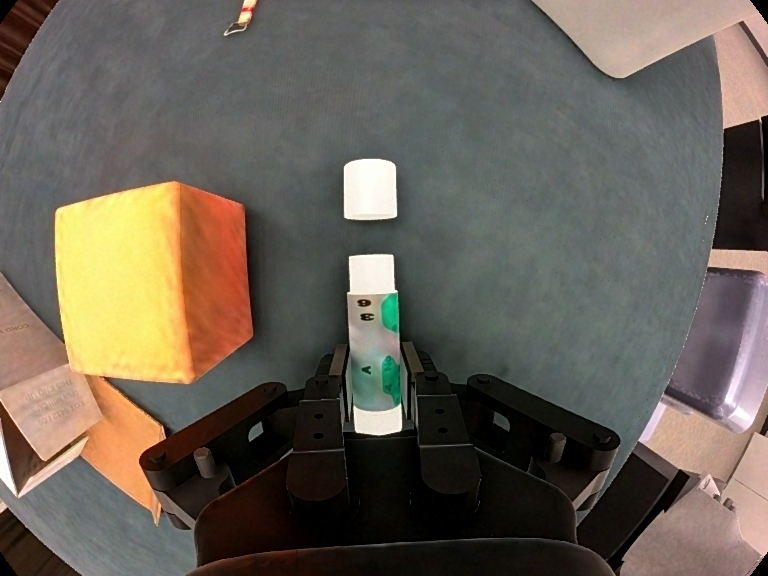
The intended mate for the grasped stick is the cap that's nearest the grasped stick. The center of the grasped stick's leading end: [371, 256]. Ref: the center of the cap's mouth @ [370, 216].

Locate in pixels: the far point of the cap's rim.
[370, 219]
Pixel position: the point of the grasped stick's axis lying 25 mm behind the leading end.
[373, 310]
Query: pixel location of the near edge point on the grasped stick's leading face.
[371, 254]
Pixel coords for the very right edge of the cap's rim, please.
[393, 216]
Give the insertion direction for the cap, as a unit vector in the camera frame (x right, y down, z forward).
[-0.02, -0.99, -0.10]
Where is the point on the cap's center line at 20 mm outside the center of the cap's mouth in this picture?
[371, 261]
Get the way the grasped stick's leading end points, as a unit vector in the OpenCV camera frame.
[-0.04, -1.00, -0.04]
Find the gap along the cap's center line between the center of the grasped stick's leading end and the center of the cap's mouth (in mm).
17.7
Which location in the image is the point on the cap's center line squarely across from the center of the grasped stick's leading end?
[371, 256]
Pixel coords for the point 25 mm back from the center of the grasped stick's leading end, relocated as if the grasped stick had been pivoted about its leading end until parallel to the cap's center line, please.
[372, 310]
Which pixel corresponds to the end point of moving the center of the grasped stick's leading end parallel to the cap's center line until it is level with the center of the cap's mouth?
[370, 217]
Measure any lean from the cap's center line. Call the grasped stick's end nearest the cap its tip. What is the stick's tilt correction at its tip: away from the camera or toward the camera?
The tip needs 4° toward the camera.
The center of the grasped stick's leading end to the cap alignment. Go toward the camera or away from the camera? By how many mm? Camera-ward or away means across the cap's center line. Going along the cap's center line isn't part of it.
Hard to tell from this view: somewhere between 15.0 mm toward and 1.0 mm away. A closer look or another angle would help.
